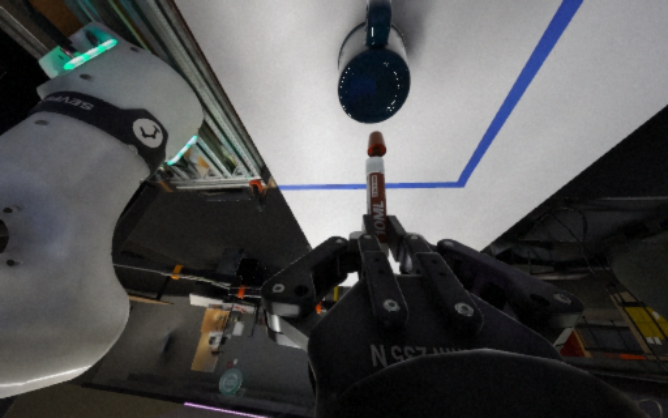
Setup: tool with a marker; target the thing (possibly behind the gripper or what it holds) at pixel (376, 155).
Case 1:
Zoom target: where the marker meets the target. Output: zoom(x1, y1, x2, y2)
zoom(300, 100, 440, 240)
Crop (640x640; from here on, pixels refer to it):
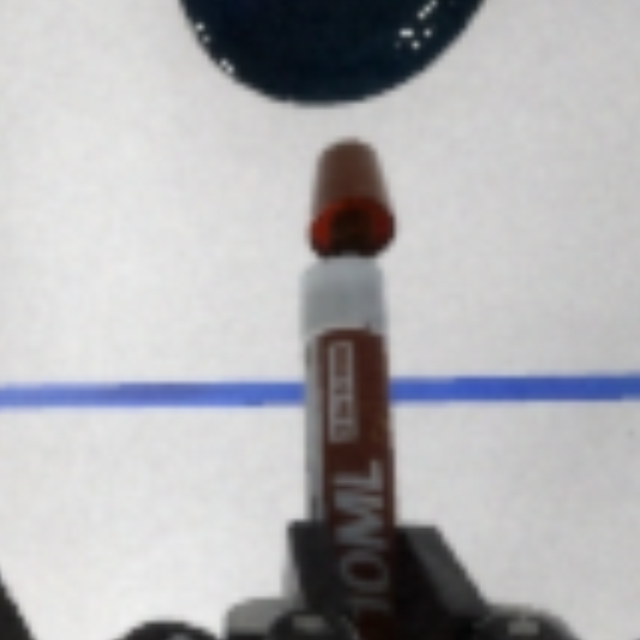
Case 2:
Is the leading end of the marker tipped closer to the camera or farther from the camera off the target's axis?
closer
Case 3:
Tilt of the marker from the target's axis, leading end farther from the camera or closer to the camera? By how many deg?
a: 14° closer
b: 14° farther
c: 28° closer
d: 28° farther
a
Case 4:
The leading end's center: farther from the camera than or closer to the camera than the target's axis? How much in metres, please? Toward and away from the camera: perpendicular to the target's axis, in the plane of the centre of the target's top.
farther, 0.0025 m
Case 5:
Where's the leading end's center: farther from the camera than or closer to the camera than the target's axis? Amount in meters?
farther, 0.0025 m
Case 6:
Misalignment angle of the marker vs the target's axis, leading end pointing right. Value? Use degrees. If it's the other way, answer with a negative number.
1
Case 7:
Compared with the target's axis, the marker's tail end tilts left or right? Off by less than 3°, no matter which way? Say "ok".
ok
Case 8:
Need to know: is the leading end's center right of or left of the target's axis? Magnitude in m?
left, 0.0027 m
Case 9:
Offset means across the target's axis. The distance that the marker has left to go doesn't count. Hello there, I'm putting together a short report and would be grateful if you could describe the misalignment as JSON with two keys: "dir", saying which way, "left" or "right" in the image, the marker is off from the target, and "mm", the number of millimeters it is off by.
{"dir": "left", "mm": 2.7}
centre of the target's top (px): [352, 249]
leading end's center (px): [341, 279]
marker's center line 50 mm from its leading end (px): [351, 499]
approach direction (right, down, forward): [0.07, -0.83, 0.55]
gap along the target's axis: 0.0060 m
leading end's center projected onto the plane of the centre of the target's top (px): [340, 260]
